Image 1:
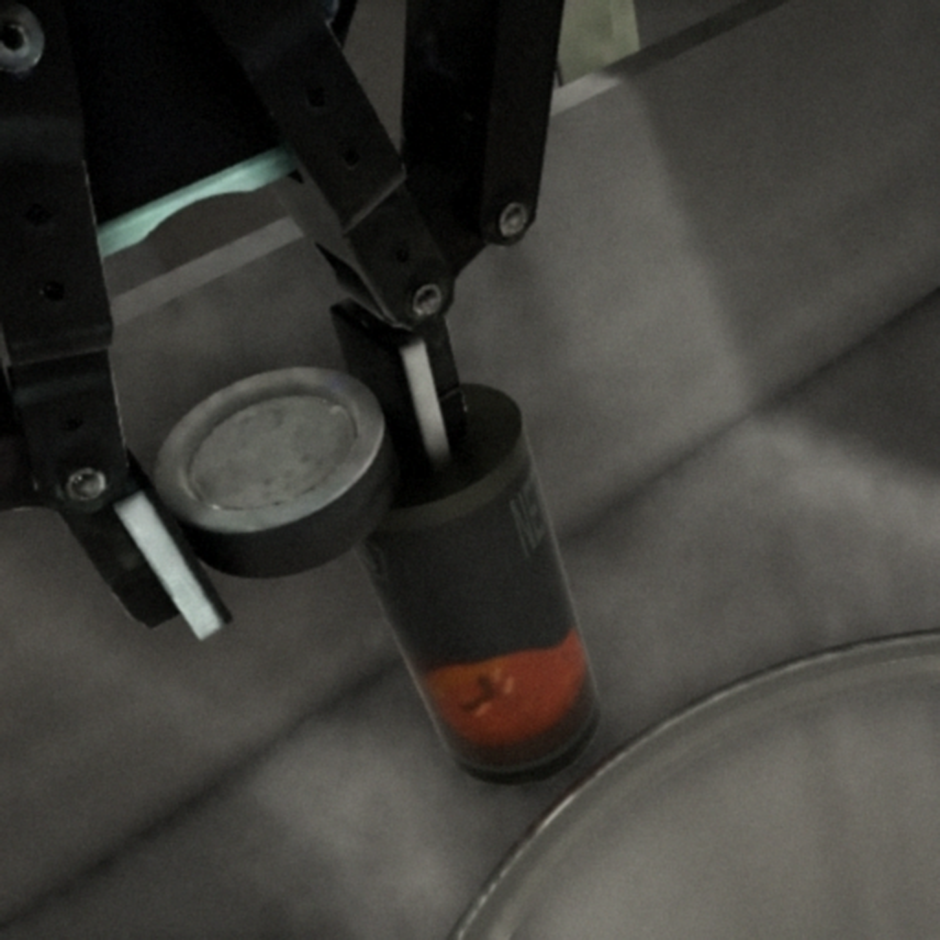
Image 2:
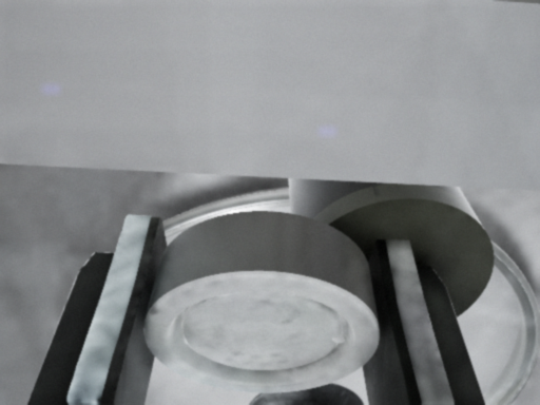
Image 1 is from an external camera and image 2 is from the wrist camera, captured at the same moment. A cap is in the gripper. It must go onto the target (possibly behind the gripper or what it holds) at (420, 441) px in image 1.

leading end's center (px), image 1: (291, 491)
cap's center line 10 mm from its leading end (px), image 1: (273, 452)
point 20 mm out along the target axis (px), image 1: (389, 353)
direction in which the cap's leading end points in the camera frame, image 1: [0.17, 0.70, 0.69]
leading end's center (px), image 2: (264, 283)
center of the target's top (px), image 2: (392, 279)
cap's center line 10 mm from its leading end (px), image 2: (262, 330)
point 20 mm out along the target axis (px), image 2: (419, 363)
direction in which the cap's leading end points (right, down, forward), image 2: [0.01, -0.70, 0.71]
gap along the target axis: 4.1 mm
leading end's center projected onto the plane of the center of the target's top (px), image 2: (264, 268)
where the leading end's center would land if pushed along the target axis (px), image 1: (299, 508)

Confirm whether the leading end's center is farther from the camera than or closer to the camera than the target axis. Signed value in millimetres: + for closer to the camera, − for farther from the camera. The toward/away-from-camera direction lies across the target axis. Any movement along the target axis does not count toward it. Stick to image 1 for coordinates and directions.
5.9

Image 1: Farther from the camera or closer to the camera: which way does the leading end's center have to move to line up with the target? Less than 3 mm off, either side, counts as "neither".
farther

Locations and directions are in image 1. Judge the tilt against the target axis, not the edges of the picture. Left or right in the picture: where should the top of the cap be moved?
Left

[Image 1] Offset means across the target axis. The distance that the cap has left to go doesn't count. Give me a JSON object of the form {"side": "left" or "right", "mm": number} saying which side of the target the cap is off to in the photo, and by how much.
{"side": "left", "mm": 25.9}

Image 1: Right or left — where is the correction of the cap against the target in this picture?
Right

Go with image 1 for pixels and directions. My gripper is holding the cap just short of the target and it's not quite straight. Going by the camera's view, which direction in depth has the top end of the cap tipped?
Toward the camera

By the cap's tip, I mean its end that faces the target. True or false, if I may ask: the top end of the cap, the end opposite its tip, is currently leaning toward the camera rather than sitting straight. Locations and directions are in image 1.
True

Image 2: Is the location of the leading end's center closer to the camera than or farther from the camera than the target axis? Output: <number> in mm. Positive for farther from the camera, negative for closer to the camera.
-8.1

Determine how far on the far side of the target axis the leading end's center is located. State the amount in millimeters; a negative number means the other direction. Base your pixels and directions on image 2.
-8.1
